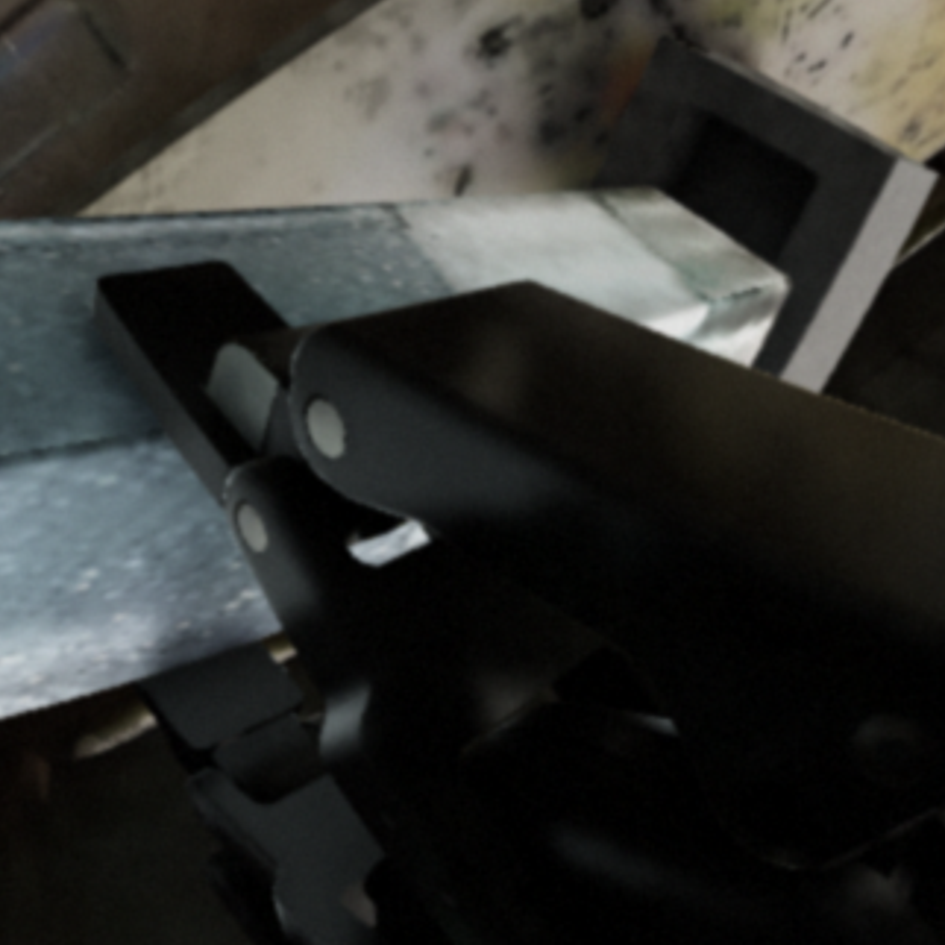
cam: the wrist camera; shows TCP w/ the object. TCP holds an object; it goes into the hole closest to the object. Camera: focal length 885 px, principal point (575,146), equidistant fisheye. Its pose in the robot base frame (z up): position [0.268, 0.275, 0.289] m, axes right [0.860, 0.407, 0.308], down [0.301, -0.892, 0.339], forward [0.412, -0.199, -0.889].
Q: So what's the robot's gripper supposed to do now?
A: Tilt the object's tail end 8.0° toward the top of the picture, pivoting on its leading end. Move the object 27.2 mm toward the top of the picture and 7.1 mm to the far side. Then slide it straight in.
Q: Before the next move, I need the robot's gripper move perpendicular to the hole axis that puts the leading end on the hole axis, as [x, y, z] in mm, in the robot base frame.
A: [-7.7, 20.8, -17.4]
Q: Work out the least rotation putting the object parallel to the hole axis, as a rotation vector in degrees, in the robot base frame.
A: [-3, -5, -6]
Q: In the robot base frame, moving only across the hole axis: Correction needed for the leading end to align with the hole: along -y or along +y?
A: +y
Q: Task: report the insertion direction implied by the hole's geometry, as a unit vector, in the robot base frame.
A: [0.91, 0.00, -0.40]
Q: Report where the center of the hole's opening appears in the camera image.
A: (707,219)
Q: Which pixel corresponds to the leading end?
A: (676,316)
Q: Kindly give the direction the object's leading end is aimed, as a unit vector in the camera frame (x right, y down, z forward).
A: [0.64, 0.00, 0.77]
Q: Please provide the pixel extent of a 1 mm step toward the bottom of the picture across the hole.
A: 3.4
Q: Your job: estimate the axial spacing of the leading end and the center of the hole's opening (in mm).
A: 22.8
